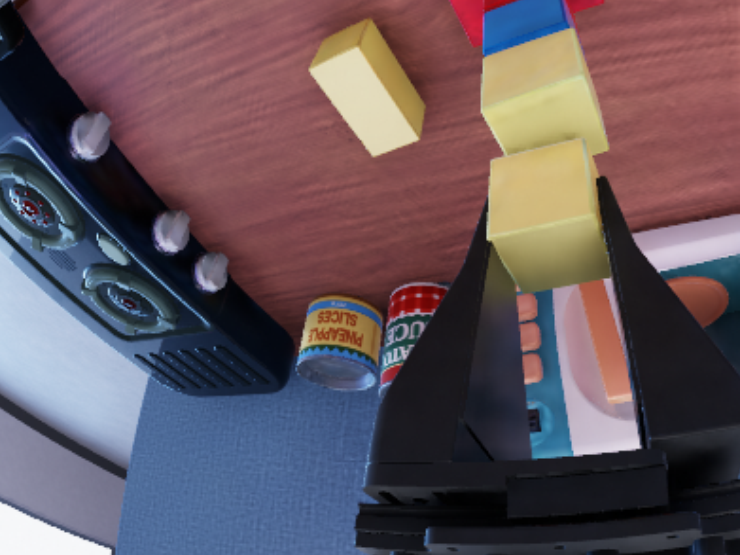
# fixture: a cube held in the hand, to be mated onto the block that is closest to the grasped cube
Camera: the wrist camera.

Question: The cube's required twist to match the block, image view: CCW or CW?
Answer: CCW

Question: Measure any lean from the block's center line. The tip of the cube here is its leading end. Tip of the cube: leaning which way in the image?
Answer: Right

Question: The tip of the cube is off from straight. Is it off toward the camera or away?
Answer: toward

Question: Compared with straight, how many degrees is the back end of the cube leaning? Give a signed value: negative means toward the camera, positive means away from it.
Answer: +2°

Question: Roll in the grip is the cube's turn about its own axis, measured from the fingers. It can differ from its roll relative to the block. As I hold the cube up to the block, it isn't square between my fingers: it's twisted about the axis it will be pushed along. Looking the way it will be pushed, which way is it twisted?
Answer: Counterclockwise

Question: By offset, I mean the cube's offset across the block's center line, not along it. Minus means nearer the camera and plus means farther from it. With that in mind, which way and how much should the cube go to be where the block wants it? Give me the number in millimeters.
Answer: -17 mm
